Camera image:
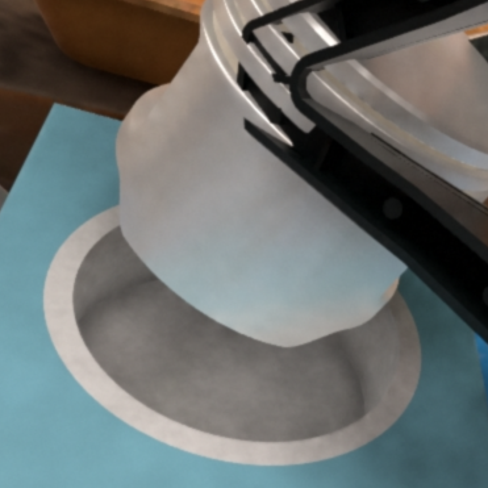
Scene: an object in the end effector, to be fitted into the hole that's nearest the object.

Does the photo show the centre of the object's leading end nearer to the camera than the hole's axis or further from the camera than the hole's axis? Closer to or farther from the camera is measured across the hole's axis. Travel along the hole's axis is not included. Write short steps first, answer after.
Leading end at (248, 227), hole at (248, 309)
Gap along the axis ≈ 10.3 mm
Pushed straight in, it lands at (233, 269)
Its miss has a component of 33.7 px further from the camera
Scale that way ≈ 3.68 px/mm
Offset = 33.7 / 3.68 = 9.2 mm
Answer: Further
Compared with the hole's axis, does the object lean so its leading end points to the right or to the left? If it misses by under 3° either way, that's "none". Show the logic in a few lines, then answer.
Leading end at (248, 227)
30 mm back along its center line: (347, 105)
If it were straight, that would be at (297, 84)
The difference has a component of 54.1 px to the right
At about 6.31 px/mm, that's 54.1 / 6.31 = 8.6 mm
Its tail end leans asin(8.6 / 30) = 17° that way, so its leading end points to the left
Answer: Left
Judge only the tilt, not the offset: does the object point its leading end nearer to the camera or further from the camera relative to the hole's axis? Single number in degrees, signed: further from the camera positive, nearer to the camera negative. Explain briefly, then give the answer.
If it were straight, the object would be seen about 53° from end-on
It's seen about 58° from end-on
Its tail end leans 58 - 53 = 5° further from the camera, so its leading end points nearer to the camera
Answer: -5
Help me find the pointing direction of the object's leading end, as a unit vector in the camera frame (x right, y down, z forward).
[-0.64, 0.66, 0.39]
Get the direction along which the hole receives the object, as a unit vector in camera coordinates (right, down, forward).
[-0.39, 0.75, 0.53]
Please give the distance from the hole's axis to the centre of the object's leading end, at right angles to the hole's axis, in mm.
10.3
